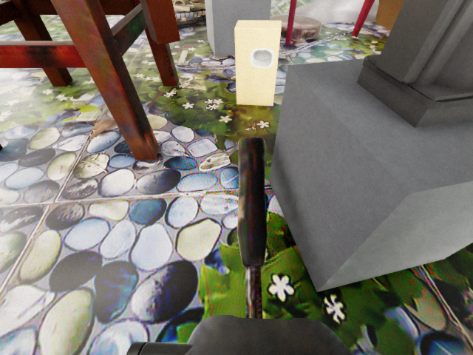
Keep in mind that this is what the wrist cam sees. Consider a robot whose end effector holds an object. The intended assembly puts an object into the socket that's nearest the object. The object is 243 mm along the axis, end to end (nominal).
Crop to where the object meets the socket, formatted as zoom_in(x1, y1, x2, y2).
zoom_in(150, 0, 410, 260)
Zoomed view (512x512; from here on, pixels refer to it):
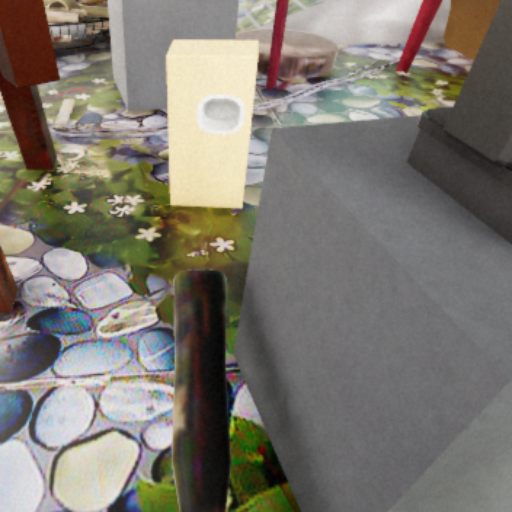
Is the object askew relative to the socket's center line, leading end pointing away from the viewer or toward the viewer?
Toward
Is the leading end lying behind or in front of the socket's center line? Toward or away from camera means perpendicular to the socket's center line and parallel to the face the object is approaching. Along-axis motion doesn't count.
Behind
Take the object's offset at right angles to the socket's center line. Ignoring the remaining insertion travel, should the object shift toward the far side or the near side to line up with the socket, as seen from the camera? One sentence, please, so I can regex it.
It should shift toward the near side.
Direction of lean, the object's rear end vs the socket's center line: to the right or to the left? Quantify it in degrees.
Right, 6 degrees
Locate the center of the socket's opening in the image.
[220, 114]
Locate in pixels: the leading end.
[200, 279]
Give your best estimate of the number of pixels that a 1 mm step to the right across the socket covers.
1.2
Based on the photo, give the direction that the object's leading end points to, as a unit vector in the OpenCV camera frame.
[0.03, -0.87, 0.49]
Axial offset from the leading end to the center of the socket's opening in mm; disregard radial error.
Unclear from this far: roughly 165 to 208 mm. A closer look would help.
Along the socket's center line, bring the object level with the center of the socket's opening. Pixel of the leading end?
[220, 132]
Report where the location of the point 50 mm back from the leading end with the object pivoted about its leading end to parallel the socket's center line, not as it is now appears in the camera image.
[190, 345]
